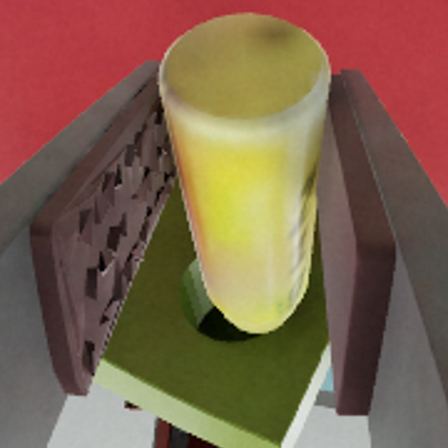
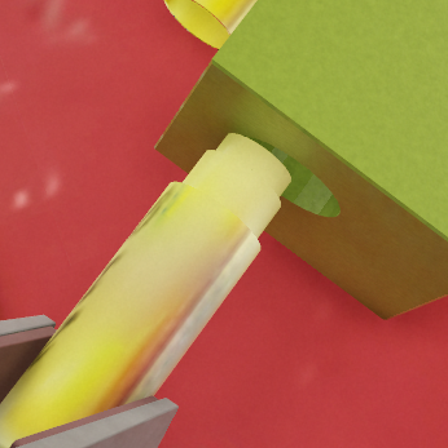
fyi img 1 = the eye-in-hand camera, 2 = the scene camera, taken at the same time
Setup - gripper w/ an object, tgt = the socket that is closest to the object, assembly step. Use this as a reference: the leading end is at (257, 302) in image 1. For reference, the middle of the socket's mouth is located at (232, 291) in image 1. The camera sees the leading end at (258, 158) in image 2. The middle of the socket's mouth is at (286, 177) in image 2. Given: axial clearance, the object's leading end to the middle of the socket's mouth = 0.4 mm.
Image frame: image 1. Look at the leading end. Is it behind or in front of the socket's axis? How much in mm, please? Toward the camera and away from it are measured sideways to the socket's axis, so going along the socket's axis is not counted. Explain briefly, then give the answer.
Image 1: leading end at (257, 302), socket at (232, 291)
Image 2: leading end at (258, 158), socket at (286, 177)
Let g be the gap along the axis, d the offset away from image 1's camera, and s the offset to the right in image 1
s ≈ 6.1 mm
In image 1 it looks -3.7 mm out along the axis: 0.42 g + 0.91 d - 0.04 s = -3.7
In image 2 it looks 0.3 mm out along the axis: 0.96 g + 0.26 d + 0.14 s = 0.3
Solving: g = 0.5 mm, d = -4.0 mm
Final answer: In front, 4.0 mm
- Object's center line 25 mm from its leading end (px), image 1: (254, 257)
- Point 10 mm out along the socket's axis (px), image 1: (229, 274)
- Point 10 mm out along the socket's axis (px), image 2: (260, 213)
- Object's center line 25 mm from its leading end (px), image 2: (191, 248)
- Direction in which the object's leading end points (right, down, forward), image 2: [0.56, -0.77, 0.33]
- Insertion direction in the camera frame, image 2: [0.55, -0.77, 0.32]
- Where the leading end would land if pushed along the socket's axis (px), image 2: (259, 157)
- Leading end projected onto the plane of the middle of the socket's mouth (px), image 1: (258, 302)
